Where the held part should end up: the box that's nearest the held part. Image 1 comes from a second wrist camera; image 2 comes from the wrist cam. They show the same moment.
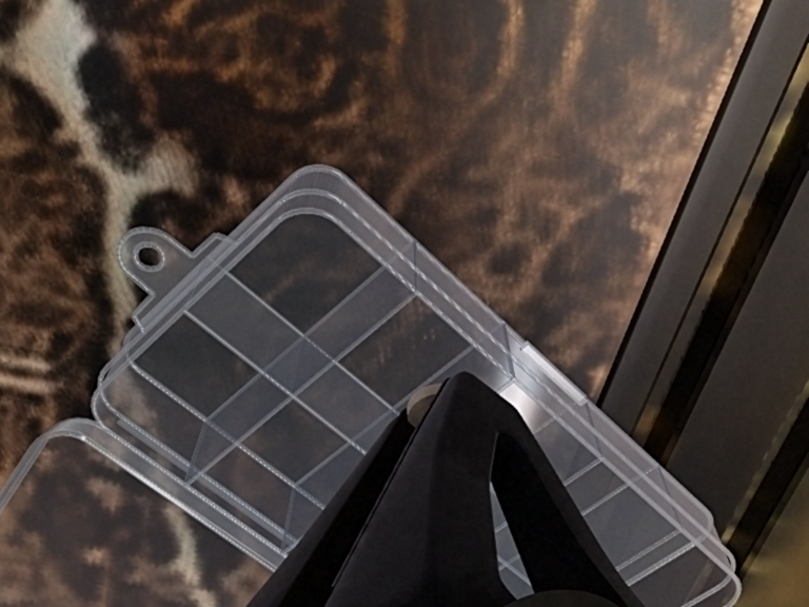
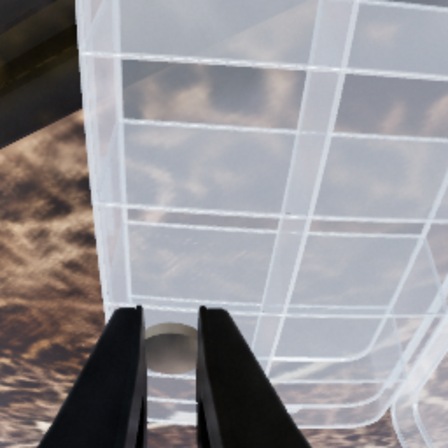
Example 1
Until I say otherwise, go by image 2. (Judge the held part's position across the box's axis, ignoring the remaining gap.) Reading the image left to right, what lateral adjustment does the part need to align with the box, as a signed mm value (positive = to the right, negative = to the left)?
+3 mm

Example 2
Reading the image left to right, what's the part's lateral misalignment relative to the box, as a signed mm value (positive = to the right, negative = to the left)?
-3 mm

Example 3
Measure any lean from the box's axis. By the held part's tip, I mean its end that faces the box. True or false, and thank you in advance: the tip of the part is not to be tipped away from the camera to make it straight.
True

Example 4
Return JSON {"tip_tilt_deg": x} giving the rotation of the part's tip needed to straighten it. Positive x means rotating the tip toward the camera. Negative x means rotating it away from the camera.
{"tip_tilt_deg": 8}

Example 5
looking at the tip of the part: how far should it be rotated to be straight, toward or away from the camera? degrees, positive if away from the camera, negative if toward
-8°

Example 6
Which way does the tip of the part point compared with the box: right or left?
Left

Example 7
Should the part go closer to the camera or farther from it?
Closer
